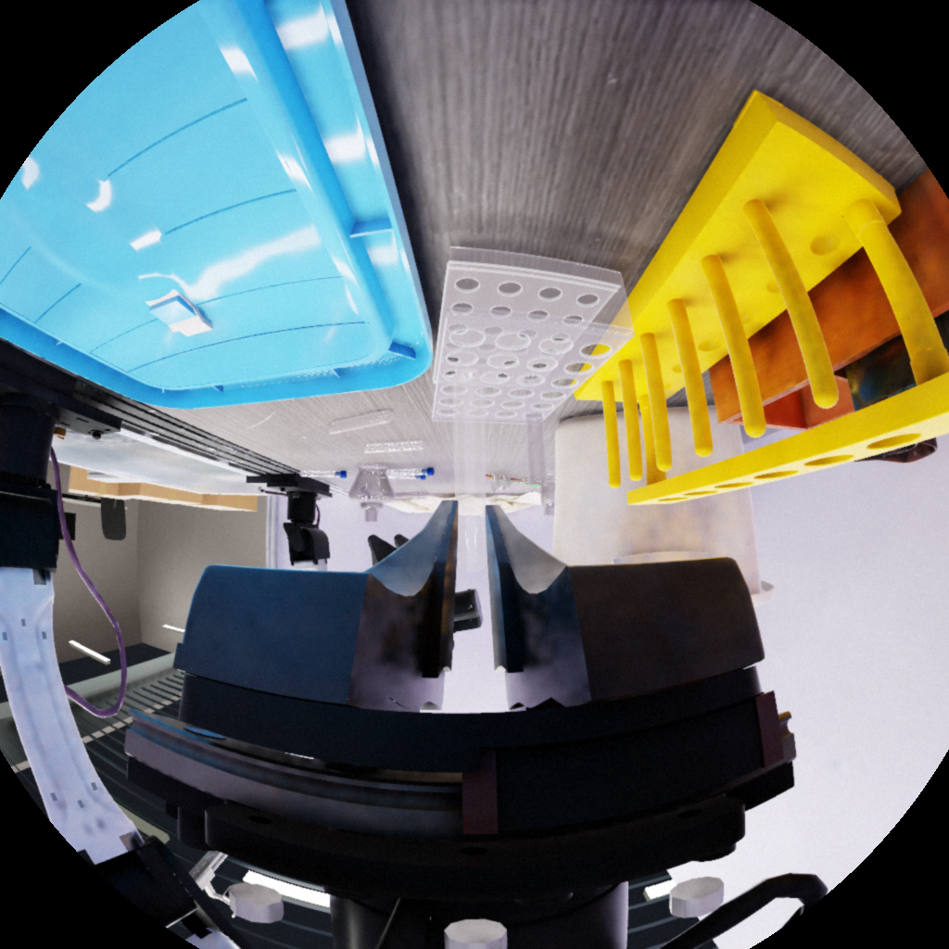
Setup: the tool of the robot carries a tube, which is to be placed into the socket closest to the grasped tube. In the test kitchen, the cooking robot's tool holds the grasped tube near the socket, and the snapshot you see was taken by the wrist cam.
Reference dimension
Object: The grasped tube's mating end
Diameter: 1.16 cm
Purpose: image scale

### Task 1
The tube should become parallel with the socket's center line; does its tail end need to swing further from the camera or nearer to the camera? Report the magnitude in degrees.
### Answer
Nearer, 15°
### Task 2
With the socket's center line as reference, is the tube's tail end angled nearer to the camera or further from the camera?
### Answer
Further
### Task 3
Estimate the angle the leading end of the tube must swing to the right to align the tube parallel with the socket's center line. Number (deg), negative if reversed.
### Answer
1
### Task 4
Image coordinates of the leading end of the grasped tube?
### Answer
(468, 367)
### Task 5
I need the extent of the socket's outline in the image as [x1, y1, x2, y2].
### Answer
[450, 330, 484, 346]
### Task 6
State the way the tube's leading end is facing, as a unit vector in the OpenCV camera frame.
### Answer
[-0.02, -0.99, -0.10]
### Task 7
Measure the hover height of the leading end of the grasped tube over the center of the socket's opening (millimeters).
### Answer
13.7 mm
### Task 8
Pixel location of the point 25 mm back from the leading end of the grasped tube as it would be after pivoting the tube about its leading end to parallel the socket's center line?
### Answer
(468, 430)
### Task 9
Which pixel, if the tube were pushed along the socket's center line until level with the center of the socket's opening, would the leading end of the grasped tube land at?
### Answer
(467, 336)
